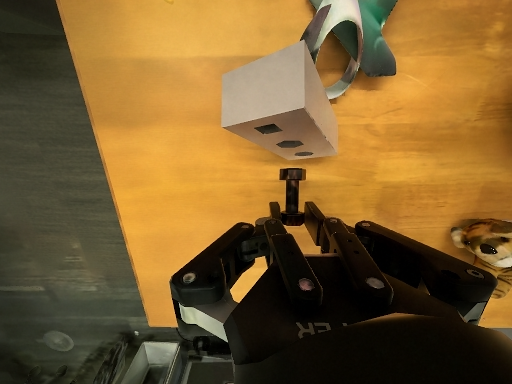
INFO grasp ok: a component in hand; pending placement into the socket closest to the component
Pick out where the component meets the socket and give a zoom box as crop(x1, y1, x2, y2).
crop(230, 110, 380, 260)
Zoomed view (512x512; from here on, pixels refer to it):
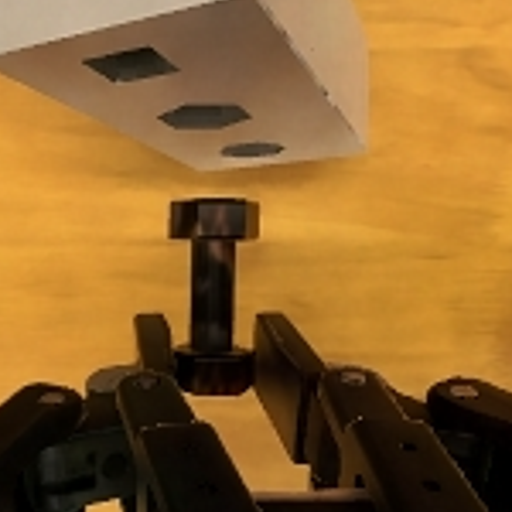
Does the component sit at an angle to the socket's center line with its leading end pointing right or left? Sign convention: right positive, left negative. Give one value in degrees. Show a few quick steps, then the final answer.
Leading end at (214,198)
30 mm back along its center line: (211,317)
If it were straight, that would be at (214,318)
The difference has a component of 2.9 px left
At about 4.04 px/mm, that's 2.9 / 4.04 = 0.7 mm
Its tail end leans asin(0.7 / 30) = 1° that way, so its leading end points right
Answer: 1
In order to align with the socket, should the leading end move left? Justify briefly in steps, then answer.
Leading end at (214,198), socket at (204,117)
Gap along the axis ≈ 18.7 mm
Pushed straight in, it lands at (214,125)
Its miss has a component of 10.4 px right
Scale that way ≈ 4.11 px/mm
Offset = 10.4 / 4.11 = 2.5 mm
Answer: yes
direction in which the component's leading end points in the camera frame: [0.01, -1.00, -0.08]
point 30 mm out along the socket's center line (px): (204,240)
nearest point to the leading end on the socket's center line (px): (204,194)
